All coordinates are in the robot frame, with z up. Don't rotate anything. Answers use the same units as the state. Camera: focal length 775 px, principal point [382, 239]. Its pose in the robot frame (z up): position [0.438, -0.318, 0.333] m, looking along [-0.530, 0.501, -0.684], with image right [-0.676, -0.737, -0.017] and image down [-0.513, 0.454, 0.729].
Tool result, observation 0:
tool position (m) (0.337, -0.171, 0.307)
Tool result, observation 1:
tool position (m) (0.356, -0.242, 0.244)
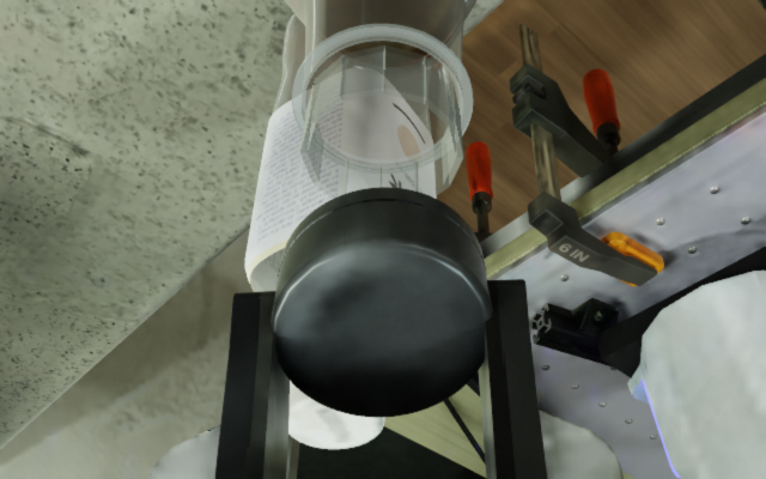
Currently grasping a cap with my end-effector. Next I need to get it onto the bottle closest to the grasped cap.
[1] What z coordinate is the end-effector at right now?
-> 0.244 m

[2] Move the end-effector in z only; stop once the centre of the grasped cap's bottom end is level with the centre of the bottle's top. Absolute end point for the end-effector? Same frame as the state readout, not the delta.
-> (0.356, -0.242, 0.218)
